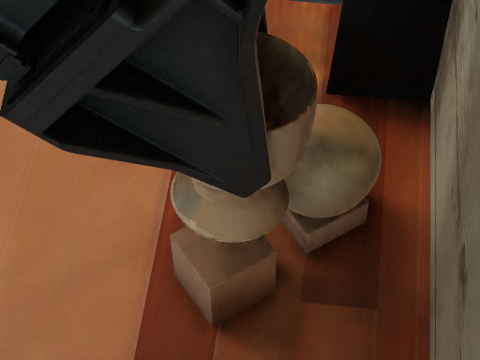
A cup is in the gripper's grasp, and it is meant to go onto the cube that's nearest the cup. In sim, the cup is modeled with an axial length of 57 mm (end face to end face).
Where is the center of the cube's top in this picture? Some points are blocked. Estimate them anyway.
[222, 242]
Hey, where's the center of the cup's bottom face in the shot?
[229, 197]
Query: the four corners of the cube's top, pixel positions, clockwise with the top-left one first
[168, 233], [235, 198], [277, 252], [208, 290]
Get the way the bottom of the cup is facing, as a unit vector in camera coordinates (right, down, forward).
[-0.07, 0.65, 0.76]
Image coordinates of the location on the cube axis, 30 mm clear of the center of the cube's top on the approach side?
[219, 197]
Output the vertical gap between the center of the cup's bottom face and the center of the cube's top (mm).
23.5 mm
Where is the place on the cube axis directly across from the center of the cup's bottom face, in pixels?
[220, 207]
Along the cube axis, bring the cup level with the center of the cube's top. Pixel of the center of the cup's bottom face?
[231, 233]
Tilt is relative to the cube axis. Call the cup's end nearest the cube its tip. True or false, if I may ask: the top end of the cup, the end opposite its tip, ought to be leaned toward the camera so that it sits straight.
True
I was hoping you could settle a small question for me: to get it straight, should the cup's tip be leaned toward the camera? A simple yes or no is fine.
No
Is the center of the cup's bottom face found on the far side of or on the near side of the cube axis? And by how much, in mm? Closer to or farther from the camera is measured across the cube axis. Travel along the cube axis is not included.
far side, 4.0 mm
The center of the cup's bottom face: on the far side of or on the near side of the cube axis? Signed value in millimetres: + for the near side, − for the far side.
-4.0
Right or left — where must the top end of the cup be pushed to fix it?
It must be pushed to the left.
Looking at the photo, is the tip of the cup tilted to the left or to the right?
To the left.
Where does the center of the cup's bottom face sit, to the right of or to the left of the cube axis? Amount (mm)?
right, 3.4 mm
